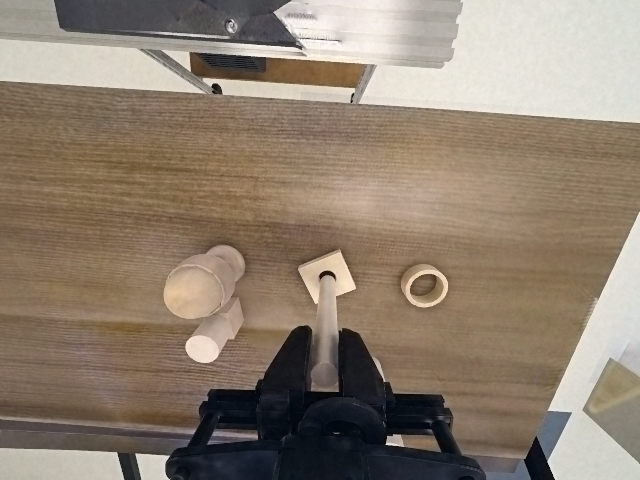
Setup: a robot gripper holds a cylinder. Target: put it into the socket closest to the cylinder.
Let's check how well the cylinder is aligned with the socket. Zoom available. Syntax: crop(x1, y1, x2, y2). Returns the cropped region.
crop(290, 230, 390, 330)
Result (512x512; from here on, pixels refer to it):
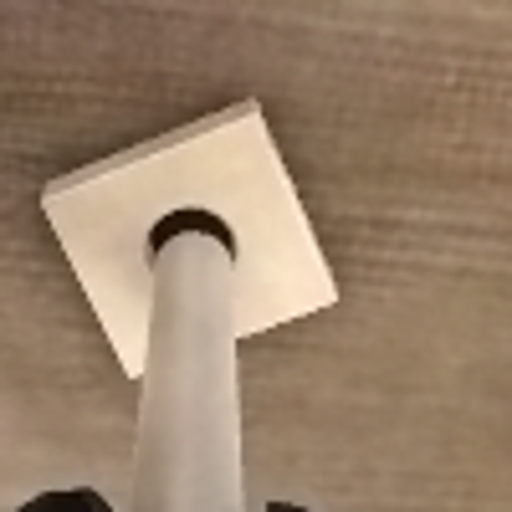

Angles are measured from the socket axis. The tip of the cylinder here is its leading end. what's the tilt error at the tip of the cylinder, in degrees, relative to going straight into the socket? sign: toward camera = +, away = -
-5°

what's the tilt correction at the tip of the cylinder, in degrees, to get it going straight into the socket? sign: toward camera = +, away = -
+5°

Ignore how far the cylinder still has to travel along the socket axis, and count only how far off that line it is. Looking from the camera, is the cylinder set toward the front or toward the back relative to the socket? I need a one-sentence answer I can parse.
It is set toward the back.

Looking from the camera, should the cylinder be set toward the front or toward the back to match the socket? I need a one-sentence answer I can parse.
It should be set toward the front.

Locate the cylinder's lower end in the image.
(193, 267)

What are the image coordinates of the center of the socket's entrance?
(190, 249)

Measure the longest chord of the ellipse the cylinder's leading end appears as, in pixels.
76 px

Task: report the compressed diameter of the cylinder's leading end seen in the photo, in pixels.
71 px

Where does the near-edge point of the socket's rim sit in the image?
(189, 208)

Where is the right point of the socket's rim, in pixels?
(235, 248)

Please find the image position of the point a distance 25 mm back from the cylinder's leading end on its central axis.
(193, 323)

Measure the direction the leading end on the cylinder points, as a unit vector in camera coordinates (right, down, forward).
[0.03, -0.21, 0.98]

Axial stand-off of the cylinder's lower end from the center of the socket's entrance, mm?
0.8 mm

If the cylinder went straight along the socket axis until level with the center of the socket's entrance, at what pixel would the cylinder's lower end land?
(193, 265)

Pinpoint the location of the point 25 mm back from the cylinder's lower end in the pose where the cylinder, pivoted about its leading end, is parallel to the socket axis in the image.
(195, 333)
